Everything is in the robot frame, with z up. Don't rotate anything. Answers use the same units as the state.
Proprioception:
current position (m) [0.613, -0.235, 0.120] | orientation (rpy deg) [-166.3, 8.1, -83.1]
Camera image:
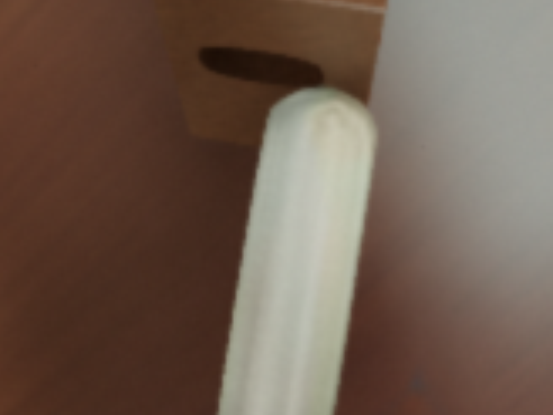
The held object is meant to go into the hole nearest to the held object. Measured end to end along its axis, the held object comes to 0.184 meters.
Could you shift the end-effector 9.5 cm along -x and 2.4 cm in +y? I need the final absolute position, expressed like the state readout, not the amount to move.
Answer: [0.518, -0.211, 0.120]
